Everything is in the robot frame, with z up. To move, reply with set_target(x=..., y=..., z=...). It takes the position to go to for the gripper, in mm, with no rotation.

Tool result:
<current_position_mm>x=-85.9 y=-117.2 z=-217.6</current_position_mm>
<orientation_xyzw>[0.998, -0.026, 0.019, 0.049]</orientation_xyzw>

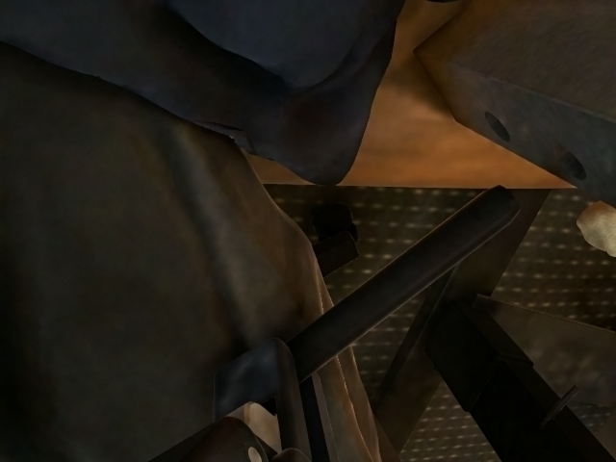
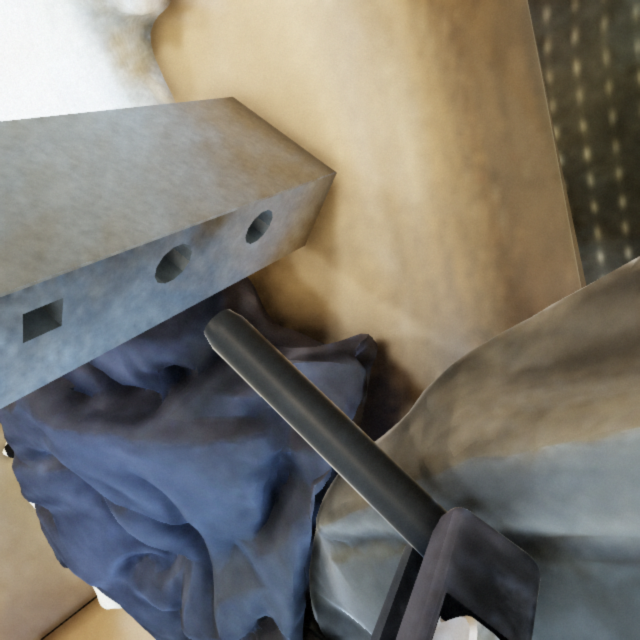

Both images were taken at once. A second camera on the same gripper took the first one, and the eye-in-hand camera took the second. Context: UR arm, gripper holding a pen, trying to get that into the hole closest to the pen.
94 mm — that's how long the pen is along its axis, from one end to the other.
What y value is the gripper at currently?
-117.2

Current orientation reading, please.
[0.998, -0.026, 0.019, 0.049]

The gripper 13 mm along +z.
set_target(x=-85.9, y=-117.2, z=-204.6)
